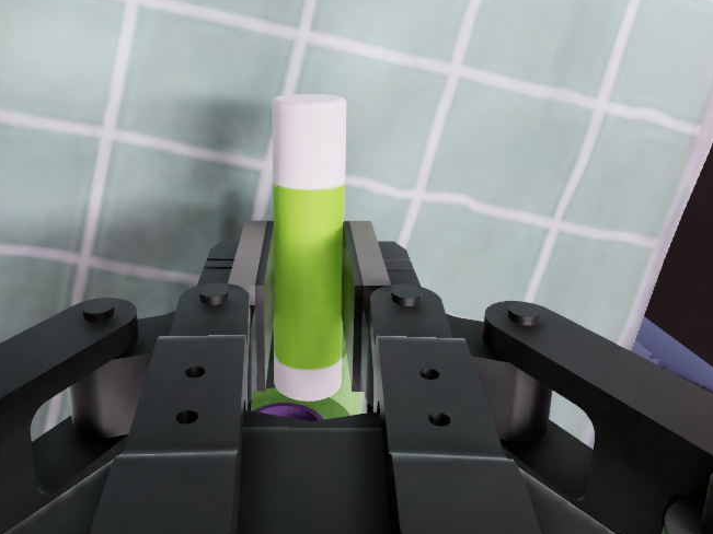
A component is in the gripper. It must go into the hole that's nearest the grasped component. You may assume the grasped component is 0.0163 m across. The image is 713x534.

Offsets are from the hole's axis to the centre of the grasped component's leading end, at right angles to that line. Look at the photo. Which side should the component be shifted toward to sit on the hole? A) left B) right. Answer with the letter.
A
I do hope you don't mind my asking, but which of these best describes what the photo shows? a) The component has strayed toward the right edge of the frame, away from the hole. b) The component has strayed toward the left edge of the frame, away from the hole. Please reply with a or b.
a
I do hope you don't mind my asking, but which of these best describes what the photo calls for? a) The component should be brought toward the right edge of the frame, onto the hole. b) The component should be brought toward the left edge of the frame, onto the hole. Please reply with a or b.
b
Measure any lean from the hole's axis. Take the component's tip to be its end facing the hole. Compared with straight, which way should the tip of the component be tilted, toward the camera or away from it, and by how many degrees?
Away from the camera, 2°
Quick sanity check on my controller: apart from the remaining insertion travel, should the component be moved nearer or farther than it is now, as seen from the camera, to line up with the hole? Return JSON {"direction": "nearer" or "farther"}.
{"direction": "nearer"}
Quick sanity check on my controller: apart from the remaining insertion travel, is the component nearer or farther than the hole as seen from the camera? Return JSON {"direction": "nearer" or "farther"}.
{"direction": "farther"}
